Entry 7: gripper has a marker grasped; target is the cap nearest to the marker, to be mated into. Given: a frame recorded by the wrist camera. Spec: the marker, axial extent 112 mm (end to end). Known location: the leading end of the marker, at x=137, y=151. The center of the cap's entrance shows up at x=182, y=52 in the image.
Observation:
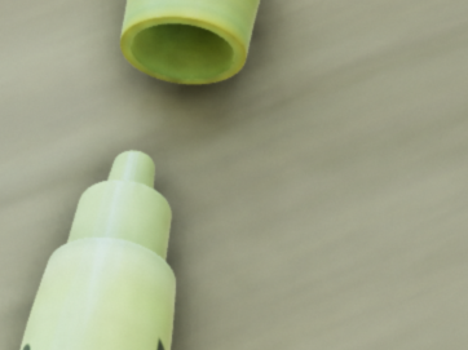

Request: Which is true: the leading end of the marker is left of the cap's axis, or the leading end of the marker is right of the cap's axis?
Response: Left
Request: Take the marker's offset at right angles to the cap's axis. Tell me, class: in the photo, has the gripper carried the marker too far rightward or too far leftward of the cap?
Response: It has carried it too far leftward.
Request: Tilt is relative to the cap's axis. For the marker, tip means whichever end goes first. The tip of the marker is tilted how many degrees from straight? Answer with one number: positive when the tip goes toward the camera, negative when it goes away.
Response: -13°
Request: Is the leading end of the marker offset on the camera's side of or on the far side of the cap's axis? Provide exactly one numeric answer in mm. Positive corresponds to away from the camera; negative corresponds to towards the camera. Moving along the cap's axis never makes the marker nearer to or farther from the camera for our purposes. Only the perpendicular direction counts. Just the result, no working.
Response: +6
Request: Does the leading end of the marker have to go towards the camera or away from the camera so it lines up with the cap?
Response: Towards
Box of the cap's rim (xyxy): [130, 23, 234, 79]
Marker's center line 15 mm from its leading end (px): x=117, y=248
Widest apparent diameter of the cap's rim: 104 px
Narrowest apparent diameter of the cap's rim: 54 px
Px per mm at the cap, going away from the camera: 4.3
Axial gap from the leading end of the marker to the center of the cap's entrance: 11 mm
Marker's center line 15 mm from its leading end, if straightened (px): x=115, y=261
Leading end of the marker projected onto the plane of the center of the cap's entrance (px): x=152, y=74
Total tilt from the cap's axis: 13°
